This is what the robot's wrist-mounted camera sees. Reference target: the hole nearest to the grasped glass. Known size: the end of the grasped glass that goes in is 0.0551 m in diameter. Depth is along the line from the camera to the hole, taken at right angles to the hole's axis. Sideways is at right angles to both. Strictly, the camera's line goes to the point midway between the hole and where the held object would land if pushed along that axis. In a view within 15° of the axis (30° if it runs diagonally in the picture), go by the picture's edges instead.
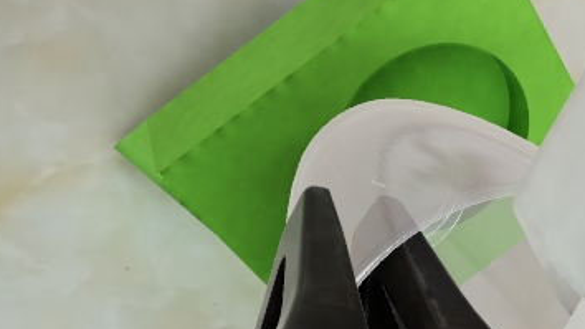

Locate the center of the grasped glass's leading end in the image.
(382, 182)
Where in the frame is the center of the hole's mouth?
(434, 143)
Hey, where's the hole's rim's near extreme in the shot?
(379, 67)
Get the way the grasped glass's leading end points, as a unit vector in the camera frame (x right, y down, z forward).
[-0.28, -0.43, 0.86]
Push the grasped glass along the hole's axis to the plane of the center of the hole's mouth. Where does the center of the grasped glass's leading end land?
(376, 173)
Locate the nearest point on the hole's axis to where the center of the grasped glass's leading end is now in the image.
(441, 151)
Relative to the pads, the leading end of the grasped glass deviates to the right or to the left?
Left
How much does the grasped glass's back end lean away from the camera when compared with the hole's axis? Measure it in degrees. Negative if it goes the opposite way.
-3
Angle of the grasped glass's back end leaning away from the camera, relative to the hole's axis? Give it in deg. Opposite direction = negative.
-3
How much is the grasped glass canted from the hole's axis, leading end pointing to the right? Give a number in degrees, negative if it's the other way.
0
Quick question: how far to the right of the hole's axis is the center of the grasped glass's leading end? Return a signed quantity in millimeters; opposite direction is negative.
-17.7
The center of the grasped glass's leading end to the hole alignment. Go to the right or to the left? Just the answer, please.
Right
